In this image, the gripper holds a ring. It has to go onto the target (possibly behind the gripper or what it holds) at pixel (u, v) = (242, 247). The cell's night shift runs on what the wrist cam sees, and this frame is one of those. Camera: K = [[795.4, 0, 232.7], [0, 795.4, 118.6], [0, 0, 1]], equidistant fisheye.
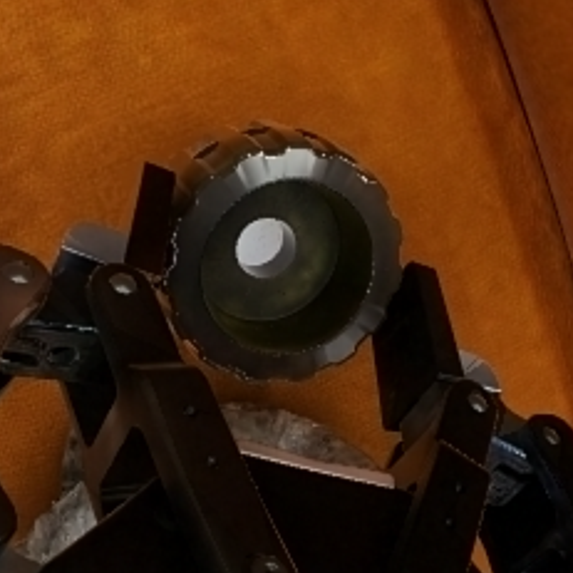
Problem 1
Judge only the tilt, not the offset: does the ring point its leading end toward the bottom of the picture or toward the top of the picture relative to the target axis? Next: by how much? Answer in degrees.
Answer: up, 2 degrees
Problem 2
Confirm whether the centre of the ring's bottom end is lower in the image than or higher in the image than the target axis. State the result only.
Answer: higher
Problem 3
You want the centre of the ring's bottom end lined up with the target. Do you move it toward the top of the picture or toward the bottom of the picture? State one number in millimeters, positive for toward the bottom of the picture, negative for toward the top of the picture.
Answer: 4.8
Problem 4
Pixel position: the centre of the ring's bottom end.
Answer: (254, 236)
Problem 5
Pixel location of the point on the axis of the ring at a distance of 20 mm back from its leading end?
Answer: (275, 256)
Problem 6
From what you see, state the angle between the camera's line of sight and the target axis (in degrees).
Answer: 18 degrees
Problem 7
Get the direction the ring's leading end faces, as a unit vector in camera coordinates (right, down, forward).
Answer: [-0.23, -0.10, 0.97]
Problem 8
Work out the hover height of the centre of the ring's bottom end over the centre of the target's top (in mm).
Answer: 8.5 mm
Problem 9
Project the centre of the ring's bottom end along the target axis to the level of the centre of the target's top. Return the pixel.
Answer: (246, 230)
